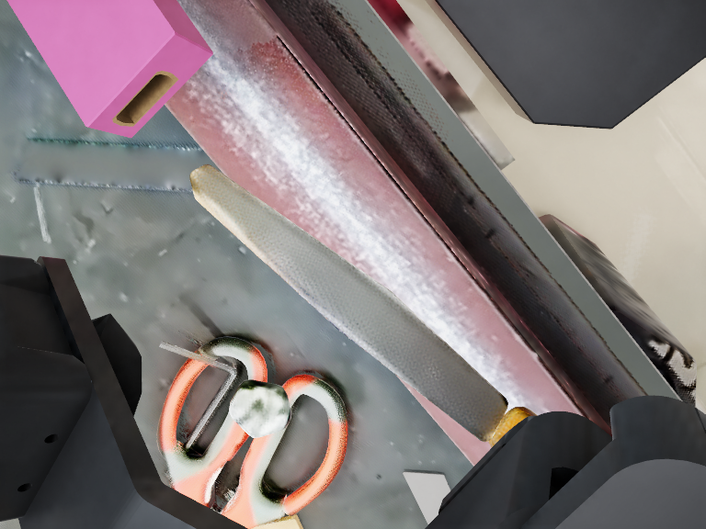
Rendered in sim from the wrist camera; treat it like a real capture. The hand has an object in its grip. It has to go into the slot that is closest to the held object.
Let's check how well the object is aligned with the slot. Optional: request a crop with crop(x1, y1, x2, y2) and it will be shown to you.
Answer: crop(0, 40, 400, 440)
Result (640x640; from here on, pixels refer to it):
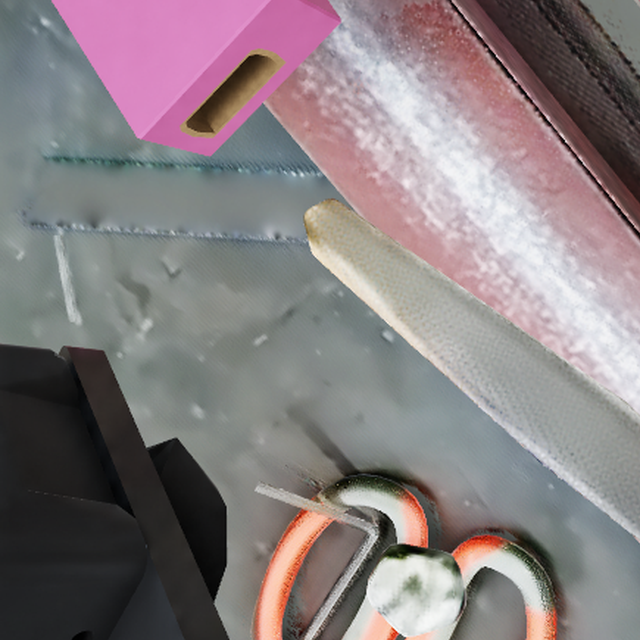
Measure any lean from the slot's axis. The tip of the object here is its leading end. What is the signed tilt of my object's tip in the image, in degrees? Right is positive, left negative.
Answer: -16°
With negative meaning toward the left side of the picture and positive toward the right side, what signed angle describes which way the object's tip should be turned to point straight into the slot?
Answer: +16°
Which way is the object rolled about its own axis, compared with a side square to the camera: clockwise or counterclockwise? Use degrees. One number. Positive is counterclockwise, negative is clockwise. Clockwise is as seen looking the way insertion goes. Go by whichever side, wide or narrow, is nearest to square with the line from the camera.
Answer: 7
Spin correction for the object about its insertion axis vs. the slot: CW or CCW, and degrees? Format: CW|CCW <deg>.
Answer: CCW 10
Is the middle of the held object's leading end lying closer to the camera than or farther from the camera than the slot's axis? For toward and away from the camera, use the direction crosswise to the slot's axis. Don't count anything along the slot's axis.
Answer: farther
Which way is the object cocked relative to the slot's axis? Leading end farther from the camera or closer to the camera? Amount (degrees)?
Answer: 1 degree farther
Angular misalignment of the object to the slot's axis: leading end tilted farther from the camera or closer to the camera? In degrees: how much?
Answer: 1 degree farther
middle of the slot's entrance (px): (232, 95)
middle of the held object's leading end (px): (308, 208)
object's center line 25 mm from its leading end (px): (414, 295)
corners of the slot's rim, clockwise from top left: (253, 50), (283, 63), (212, 136), (181, 127)
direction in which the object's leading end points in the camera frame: [-0.77, -0.62, 0.17]
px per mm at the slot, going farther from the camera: 3.4
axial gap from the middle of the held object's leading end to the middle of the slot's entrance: 25 mm
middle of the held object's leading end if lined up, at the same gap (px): (304, 204)
